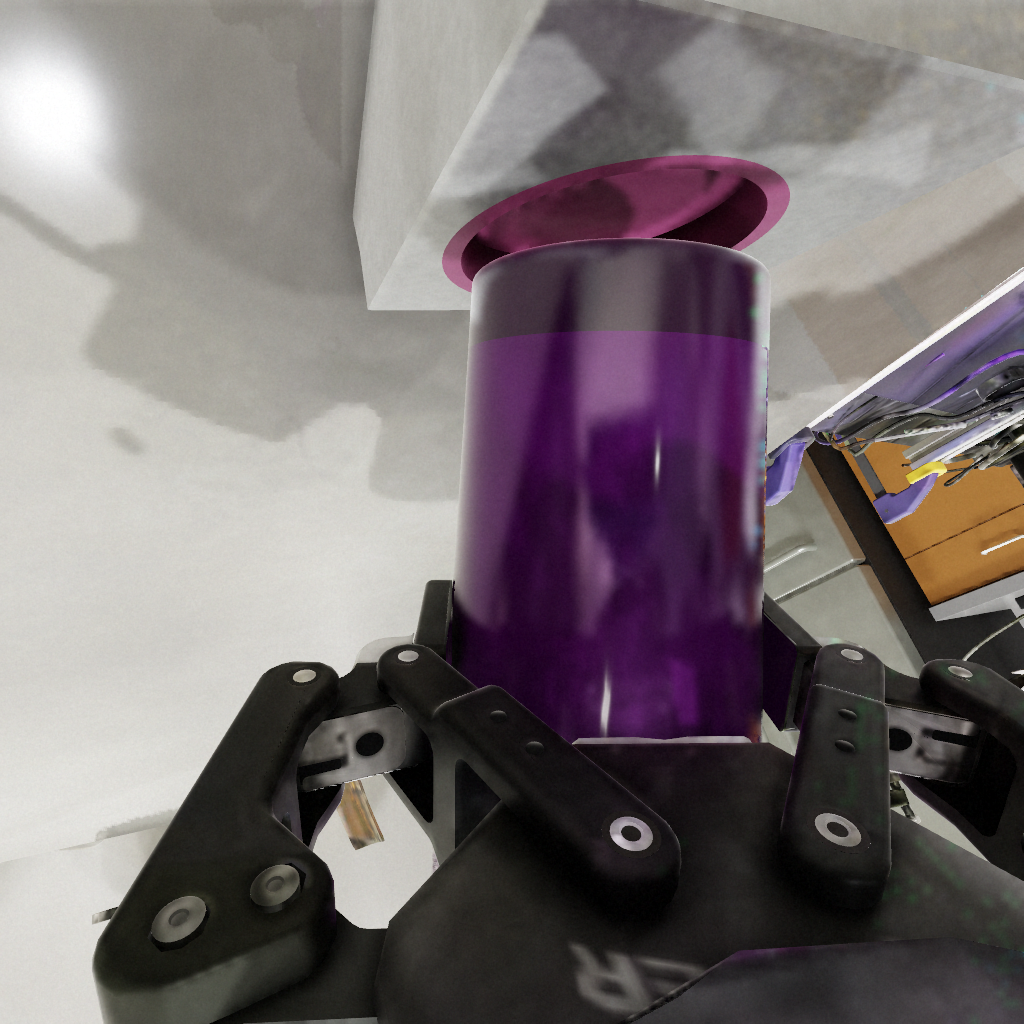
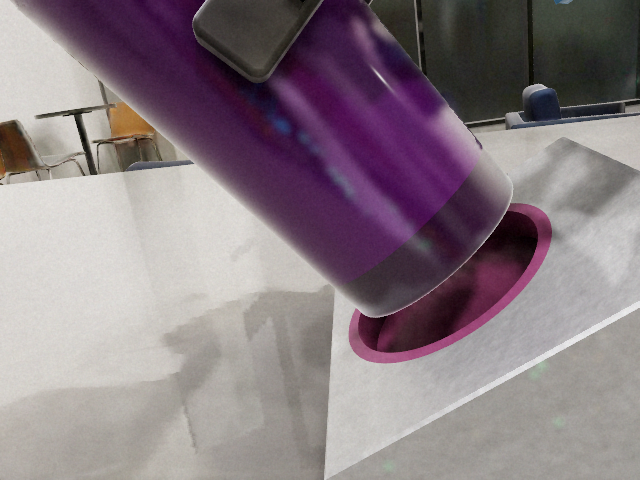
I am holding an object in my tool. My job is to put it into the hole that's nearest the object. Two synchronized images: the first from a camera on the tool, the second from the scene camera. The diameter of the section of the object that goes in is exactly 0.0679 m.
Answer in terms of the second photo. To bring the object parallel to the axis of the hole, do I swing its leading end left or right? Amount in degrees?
7° left
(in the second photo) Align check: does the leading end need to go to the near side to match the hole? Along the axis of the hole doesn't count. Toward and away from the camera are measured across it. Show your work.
The second photo: leading end at (434, 248), hole at (440, 276)
The first photo: leading end at (616, 280), hole at (607, 248)
Let g be the gap along the axis, d the offset away from the second photo's camera, and s the offset to the right in the second photo
s ≈ 4.2 mm
In the second photo it looks 8.8 mm out along the axis: 0.9 g + 0.44 d - 0.01 s = 8.8
In the first photo it looks 1.0 mm across the axis (right is positive): -0.88 d + 0.47 s = 1.0
Solving: g = 9.3 mm, d = 1.1 mm
Final answer: Yes
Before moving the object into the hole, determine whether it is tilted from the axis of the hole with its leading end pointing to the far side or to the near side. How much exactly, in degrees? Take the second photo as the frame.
7° to the near side
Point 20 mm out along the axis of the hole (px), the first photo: (617, 331)
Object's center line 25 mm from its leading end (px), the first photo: (611, 389)
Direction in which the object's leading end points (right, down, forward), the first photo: [0.03, -0.99, -0.13]
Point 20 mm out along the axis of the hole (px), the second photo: (408, 233)
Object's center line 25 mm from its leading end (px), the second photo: (385, 197)
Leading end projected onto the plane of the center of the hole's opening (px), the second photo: (449, 268)
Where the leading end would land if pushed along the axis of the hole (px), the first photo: (611, 240)
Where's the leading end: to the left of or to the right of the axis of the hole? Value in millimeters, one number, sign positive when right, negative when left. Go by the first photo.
1.0
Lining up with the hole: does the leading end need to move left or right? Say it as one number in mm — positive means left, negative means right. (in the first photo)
1.0
